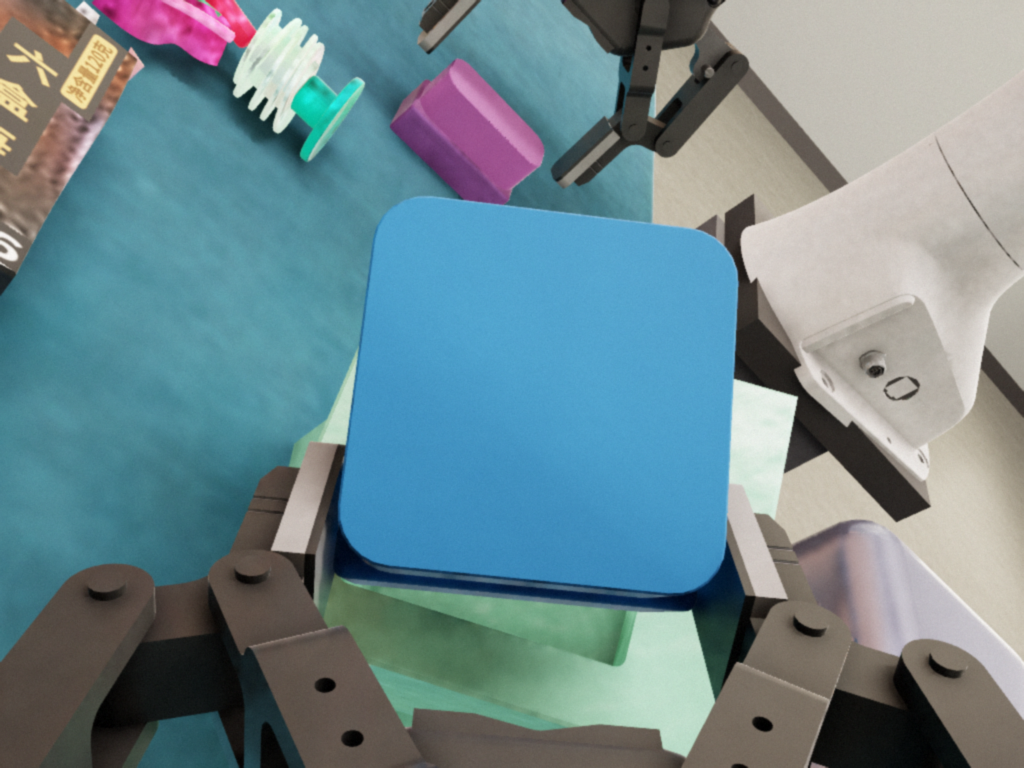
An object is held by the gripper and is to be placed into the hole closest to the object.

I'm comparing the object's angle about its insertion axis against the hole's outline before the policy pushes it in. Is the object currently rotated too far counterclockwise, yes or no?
Yes.

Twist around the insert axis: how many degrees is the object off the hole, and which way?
12°, counterclockwise

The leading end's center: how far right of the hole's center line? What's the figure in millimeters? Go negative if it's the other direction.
-2.8
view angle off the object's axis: 10°
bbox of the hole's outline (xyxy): [337, 337, 686, 669]

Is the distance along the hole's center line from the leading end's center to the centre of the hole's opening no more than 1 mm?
no
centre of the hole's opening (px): x=520, y=490
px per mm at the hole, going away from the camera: 3.9
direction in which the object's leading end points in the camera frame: [-0.09, 0.22, 0.97]
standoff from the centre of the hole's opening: 23.1 mm
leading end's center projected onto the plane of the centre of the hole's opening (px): x=509, y=486

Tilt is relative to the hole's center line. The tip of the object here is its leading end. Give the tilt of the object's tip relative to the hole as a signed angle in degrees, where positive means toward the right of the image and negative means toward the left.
-4°
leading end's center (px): x=514, y=447

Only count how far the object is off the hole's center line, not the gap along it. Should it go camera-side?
Yes.

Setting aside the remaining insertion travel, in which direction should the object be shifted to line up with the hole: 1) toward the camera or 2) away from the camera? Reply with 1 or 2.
1

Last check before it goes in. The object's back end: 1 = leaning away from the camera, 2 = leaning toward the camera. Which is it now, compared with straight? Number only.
2

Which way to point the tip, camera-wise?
Toward the camera.
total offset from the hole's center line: 2.9 mm
